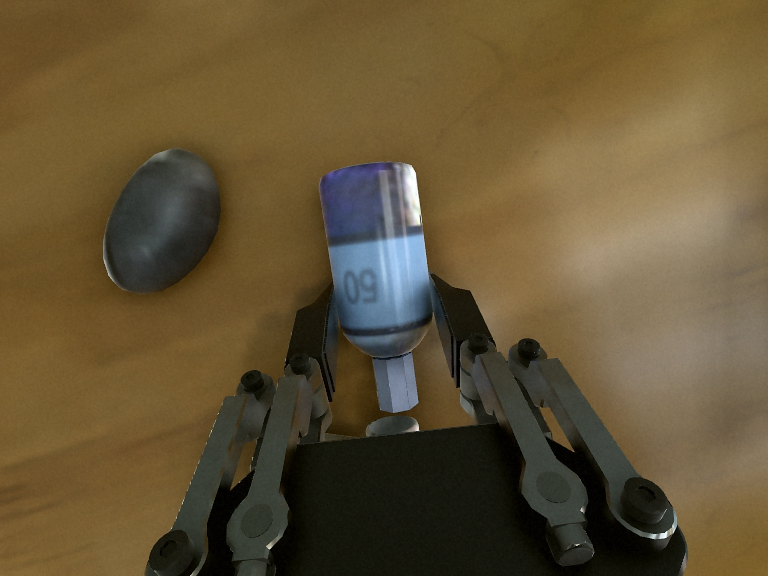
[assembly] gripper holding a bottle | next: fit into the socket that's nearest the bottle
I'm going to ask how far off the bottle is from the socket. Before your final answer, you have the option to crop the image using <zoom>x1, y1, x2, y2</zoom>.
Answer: <zoom>300, 270, 520, 490</zoom>
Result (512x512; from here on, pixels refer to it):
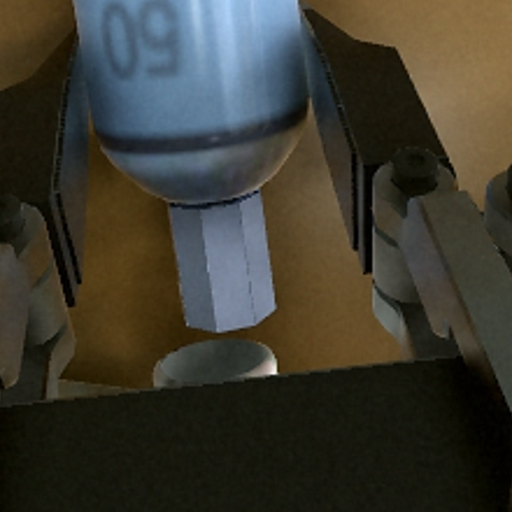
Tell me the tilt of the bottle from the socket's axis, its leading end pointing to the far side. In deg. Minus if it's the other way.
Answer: 5.9
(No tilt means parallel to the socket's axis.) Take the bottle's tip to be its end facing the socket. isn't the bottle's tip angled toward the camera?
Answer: no
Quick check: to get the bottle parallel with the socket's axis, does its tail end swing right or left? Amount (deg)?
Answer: 0.5° right
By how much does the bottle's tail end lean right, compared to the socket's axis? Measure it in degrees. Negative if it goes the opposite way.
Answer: -0.5
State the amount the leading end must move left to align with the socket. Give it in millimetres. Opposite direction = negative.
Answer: 3.9
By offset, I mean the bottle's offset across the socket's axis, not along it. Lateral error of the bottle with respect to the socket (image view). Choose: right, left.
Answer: Right
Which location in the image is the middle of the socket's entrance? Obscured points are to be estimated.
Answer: (213, 359)
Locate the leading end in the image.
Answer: (228, 309)
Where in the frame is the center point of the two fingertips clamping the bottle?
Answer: (188, 16)
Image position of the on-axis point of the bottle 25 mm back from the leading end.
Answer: (210, 178)
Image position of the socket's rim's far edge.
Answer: (211, 340)
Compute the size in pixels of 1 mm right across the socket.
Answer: 5.6
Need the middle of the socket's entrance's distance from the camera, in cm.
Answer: 17.1 cm
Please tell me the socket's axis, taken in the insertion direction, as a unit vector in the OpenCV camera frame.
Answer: [0.13, 0.99, 0.03]
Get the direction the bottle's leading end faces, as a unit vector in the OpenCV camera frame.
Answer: [0.14, 0.98, 0.13]
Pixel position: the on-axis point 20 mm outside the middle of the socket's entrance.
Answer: (199, 250)
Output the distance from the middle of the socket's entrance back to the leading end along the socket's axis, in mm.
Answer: 7.6
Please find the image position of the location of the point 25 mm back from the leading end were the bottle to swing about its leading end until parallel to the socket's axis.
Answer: (211, 175)
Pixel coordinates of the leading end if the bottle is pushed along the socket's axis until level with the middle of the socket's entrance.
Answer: (233, 350)
